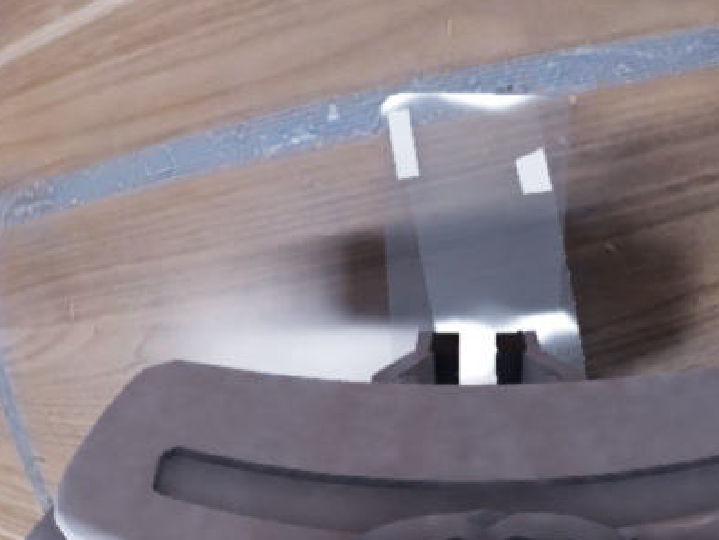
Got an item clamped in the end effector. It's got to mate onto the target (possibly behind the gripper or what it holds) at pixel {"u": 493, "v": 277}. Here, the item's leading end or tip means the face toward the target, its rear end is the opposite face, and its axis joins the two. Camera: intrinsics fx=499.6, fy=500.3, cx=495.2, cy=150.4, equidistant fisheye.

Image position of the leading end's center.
[473, 312]

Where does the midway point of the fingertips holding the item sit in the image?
[477, 346]

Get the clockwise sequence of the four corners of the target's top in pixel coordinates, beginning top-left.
[386, 112], [534, 86], [594, 422], [453, 449]

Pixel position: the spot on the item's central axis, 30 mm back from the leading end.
[474, 359]

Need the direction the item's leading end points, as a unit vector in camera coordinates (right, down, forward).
[-0.04, -0.18, 0.98]

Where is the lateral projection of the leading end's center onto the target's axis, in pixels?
[496, 292]

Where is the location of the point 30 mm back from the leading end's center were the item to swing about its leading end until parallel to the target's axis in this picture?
[473, 335]

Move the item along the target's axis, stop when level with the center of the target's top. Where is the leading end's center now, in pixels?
[474, 294]

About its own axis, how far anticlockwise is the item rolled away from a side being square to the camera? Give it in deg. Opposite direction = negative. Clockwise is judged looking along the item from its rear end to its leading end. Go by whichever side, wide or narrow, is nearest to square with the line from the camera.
-0.5

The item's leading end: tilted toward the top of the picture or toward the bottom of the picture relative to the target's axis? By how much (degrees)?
Up, 16.0°

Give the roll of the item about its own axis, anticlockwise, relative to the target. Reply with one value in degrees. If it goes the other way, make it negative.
-10.9

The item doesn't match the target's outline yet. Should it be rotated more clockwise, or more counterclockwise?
It should be rotated more counterclockwise.

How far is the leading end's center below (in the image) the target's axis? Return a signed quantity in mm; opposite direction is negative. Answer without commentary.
7
